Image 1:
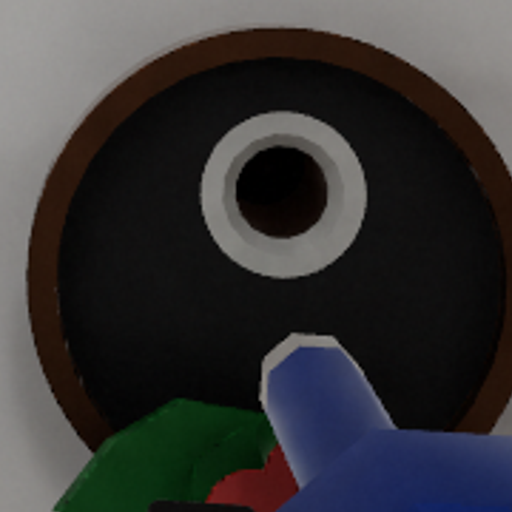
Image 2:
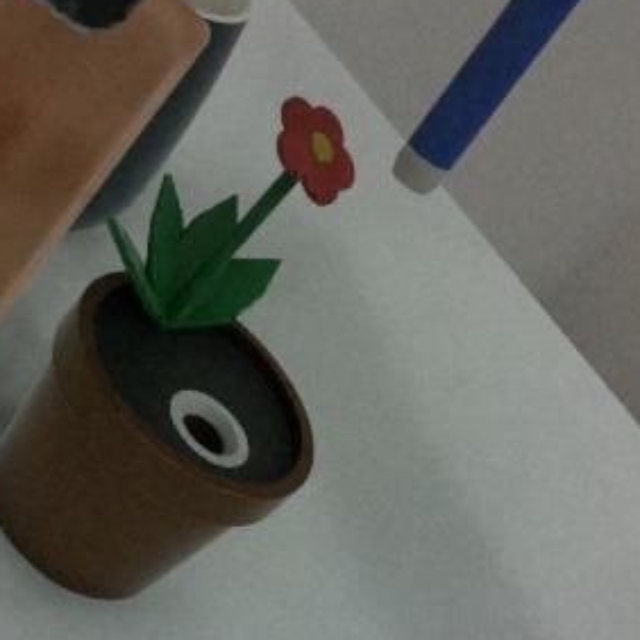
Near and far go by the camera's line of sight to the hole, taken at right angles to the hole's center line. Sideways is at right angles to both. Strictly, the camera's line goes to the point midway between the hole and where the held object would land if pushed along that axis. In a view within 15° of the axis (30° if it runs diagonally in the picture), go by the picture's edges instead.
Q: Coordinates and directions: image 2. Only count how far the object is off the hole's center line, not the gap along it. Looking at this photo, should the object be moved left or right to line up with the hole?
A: It should be moved right.
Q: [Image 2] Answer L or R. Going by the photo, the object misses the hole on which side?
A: L
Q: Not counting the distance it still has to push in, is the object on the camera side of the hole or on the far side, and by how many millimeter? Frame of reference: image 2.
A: On the far side, 8.1 mm.
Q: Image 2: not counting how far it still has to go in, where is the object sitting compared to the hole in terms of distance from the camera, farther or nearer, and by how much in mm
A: farther, 8.1 mm
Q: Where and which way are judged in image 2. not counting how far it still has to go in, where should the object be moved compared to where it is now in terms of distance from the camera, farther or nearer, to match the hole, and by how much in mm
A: nearer, 8.1 mm
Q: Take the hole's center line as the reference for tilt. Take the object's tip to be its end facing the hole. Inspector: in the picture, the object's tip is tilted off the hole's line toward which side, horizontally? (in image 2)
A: Right
